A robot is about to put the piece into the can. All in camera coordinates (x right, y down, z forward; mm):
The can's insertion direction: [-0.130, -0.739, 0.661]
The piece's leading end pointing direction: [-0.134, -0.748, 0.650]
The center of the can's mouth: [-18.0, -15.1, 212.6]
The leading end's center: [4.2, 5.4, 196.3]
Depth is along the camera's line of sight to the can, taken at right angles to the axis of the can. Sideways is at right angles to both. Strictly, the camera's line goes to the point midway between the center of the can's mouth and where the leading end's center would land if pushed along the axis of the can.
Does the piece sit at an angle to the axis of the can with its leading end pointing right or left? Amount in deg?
0 degrees
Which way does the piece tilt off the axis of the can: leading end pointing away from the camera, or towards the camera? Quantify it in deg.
Towards, 1 degree
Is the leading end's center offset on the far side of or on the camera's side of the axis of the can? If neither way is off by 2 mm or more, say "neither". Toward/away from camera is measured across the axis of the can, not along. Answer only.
Far side
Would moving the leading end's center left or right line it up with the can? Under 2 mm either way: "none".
Left
